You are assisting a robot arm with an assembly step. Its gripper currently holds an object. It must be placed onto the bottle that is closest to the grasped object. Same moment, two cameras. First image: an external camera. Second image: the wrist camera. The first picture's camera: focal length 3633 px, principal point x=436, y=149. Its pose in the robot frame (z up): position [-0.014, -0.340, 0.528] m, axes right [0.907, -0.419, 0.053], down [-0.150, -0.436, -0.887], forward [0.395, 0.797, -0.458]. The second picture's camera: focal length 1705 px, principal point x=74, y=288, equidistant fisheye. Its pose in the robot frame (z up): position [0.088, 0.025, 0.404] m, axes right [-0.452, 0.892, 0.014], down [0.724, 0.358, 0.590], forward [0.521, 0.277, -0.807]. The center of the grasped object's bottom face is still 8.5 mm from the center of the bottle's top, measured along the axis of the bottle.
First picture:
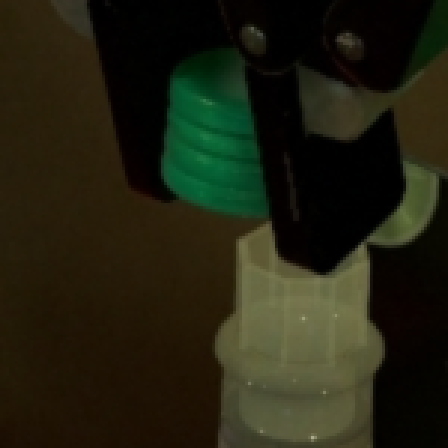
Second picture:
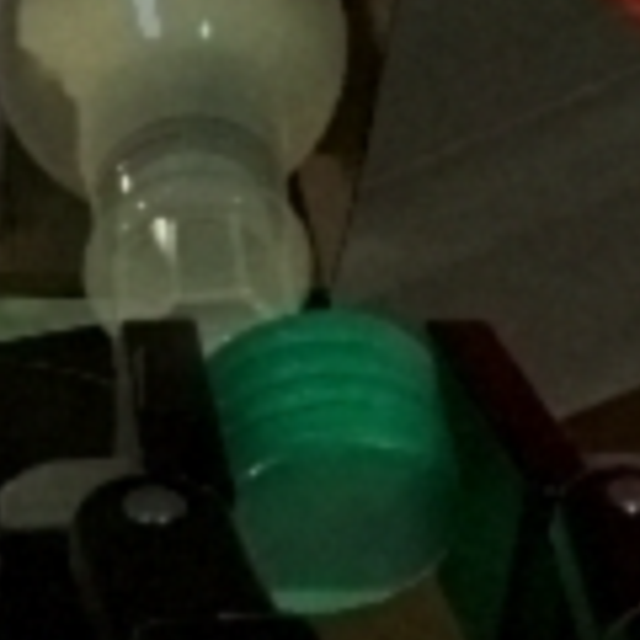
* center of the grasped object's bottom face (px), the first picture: x=248, y=185
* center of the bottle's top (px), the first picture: x=303, y=251
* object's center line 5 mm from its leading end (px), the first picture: x=251, y=153
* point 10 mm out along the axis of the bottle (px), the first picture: x=306, y=191
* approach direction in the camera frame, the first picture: [-0.05, 0.89, 0.46]
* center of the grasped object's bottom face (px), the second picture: x=310, y=399
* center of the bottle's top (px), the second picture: x=209, y=364
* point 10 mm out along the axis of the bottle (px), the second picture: x=217, y=428
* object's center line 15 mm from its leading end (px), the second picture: x=329, y=515
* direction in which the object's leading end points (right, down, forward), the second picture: [-0.02, -0.67, 0.74]
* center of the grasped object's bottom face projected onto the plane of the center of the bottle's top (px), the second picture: x=300, y=346
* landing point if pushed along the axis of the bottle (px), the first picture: x=246, y=235
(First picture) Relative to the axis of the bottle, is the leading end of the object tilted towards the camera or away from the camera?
towards
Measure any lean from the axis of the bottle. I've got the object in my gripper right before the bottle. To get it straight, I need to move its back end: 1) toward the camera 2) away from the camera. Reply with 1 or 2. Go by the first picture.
1
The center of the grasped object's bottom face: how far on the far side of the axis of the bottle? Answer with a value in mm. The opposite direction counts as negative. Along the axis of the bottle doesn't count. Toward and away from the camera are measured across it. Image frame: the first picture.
4.2
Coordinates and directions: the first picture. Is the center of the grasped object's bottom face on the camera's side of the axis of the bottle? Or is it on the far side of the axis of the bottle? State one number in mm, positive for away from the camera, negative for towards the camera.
4.2
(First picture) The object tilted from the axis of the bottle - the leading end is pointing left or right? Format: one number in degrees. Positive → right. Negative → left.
-3.6
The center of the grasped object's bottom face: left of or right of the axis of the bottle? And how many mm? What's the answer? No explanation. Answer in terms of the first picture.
left, 8.6 mm
